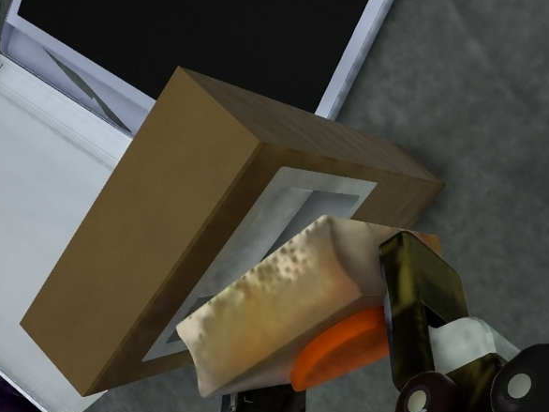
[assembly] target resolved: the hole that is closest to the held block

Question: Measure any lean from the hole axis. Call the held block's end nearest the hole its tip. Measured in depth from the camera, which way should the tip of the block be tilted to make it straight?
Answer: Toward the camera
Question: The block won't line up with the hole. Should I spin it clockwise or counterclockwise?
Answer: Spin it 5° clockwise.
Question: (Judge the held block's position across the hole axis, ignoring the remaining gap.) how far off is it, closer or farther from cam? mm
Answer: closer, 25 mm
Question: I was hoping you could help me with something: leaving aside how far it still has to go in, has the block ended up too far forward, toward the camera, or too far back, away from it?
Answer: forward
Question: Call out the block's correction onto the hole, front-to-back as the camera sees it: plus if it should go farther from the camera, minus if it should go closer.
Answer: +25 mm
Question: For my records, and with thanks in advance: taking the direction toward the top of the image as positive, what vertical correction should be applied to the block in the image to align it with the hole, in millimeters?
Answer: -5 mm
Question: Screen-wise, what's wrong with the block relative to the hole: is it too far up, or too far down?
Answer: It's too far up on the screen.
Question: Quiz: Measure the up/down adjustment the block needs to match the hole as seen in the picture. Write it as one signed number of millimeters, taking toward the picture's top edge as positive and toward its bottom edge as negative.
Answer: -5 mm
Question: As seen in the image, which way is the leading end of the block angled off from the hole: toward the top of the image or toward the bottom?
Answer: top
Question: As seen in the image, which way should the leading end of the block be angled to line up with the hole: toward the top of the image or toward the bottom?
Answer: bottom
